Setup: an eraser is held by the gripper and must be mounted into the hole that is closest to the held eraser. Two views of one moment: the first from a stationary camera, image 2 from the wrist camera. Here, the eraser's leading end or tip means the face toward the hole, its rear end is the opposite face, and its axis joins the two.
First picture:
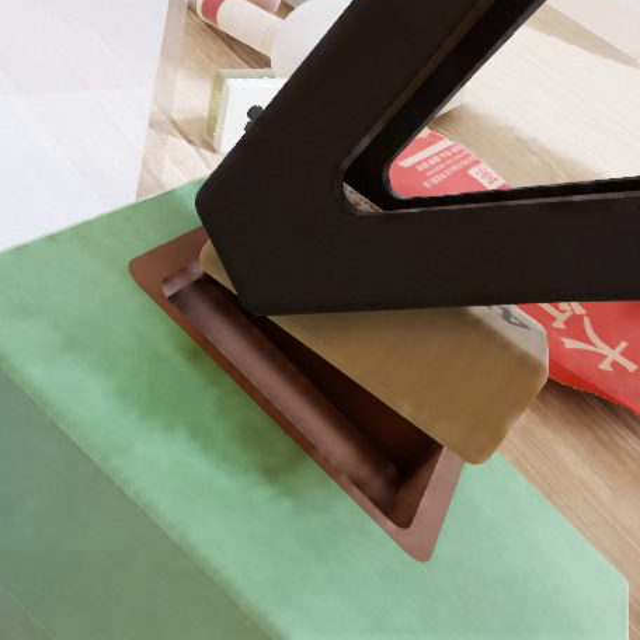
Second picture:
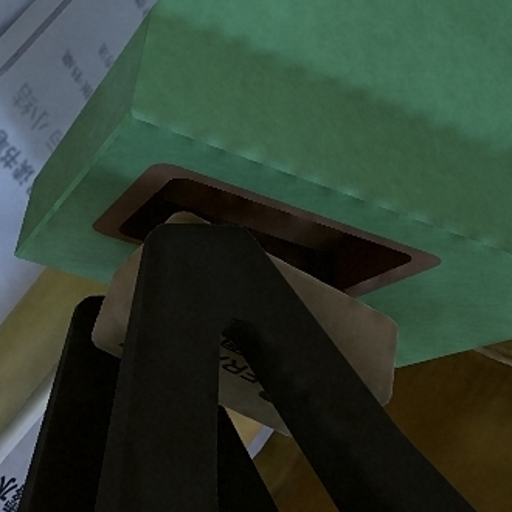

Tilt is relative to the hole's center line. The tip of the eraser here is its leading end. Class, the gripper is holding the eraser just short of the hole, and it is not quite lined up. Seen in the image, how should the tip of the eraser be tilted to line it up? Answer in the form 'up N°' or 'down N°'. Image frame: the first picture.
up 10°

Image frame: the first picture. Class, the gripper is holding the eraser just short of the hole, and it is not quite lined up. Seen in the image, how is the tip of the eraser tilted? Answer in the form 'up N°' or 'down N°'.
down 10°

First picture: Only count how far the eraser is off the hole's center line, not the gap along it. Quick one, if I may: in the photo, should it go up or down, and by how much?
Up, 1.3 mm

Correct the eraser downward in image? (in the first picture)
No

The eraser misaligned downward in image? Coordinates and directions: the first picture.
Yes

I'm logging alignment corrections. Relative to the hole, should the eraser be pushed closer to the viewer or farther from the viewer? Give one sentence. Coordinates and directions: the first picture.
It should be pushed farther from the viewer.

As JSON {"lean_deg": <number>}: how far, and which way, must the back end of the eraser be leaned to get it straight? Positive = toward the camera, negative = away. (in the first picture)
{"lean_deg": 8}

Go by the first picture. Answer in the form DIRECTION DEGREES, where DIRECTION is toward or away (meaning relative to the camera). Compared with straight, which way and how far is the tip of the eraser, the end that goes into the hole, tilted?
toward 8
